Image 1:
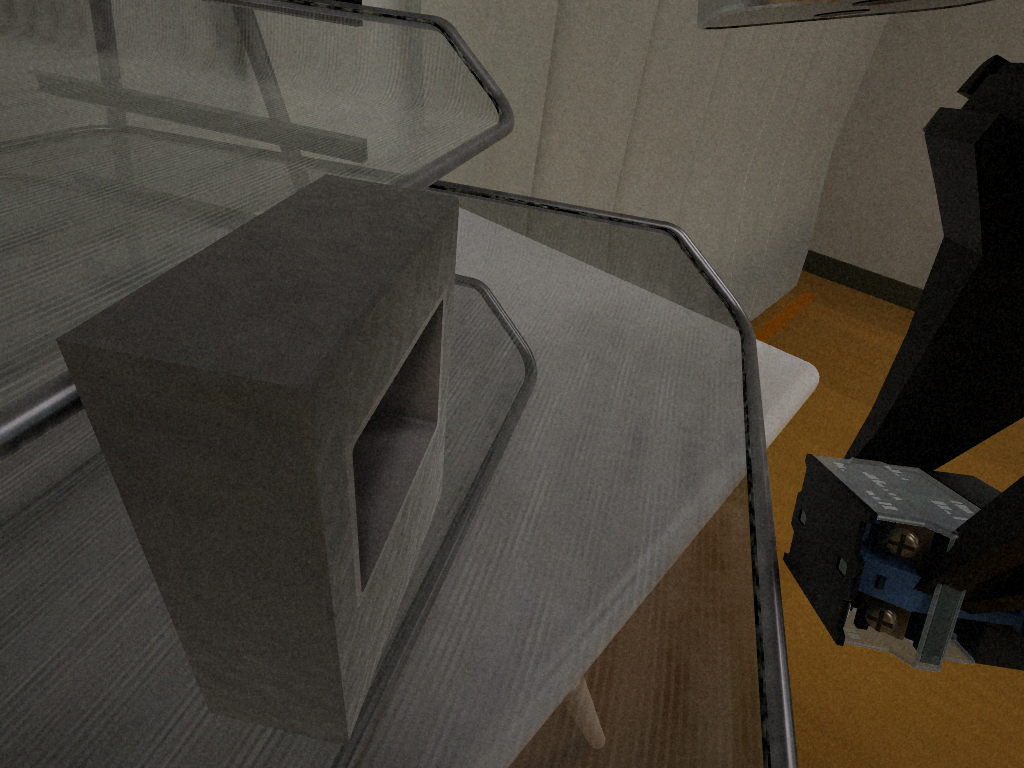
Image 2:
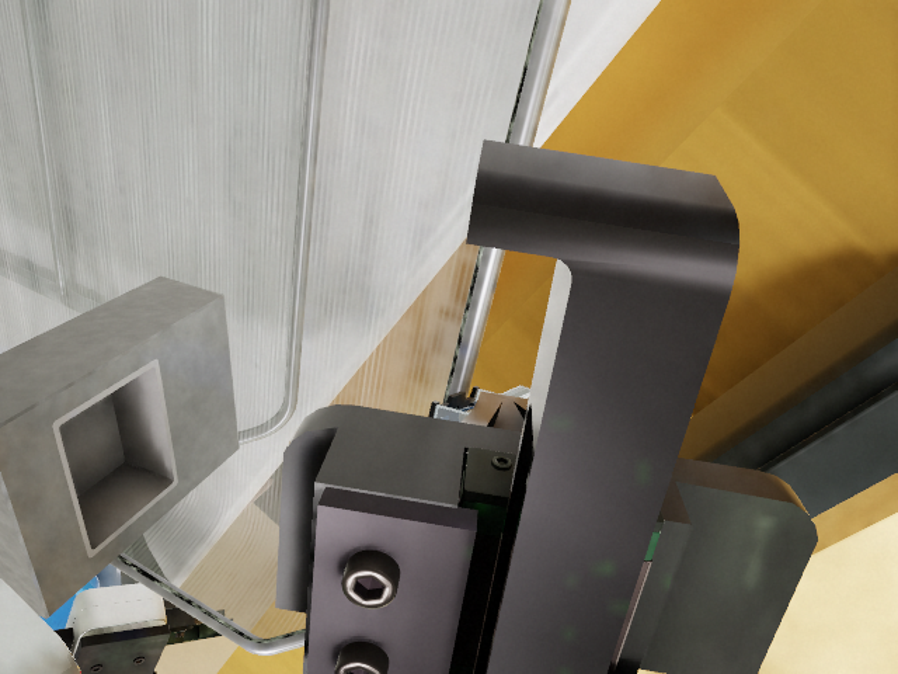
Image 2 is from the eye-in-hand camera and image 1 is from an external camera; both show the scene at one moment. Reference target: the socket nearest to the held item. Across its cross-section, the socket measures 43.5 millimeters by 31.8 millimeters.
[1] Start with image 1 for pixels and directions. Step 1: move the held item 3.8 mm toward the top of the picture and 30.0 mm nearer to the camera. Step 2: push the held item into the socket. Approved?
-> Not yet. Tilt the held item's tail end 4.1 degrees toward the bottom of the picture and 2.4 degrees further from the camera, pivoting on its leading end. Turn it 21.5 degrees anticlockwise, as seen from its tail end. Then make that move, and guide it straight in.
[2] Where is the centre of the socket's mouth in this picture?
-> [406, 433]
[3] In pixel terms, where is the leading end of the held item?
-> [820, 539]
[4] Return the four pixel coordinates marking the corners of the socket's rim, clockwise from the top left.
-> [443, 297], [437, 425], [361, 595], [352, 448]
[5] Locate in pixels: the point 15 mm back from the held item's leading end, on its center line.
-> [894, 550]
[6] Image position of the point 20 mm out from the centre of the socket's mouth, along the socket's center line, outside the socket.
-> [518, 456]
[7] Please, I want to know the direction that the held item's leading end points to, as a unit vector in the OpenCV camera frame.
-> [-0.99, -0.12, 0.10]
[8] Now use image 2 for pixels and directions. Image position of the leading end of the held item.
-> [441, 451]
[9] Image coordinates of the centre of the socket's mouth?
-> [123, 457]
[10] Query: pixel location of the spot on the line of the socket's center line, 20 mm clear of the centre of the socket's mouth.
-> [180, 480]
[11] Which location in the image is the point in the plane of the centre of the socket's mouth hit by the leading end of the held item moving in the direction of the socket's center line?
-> [176, 361]
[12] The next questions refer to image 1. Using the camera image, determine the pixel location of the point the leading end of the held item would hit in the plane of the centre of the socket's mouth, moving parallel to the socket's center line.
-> [432, 459]
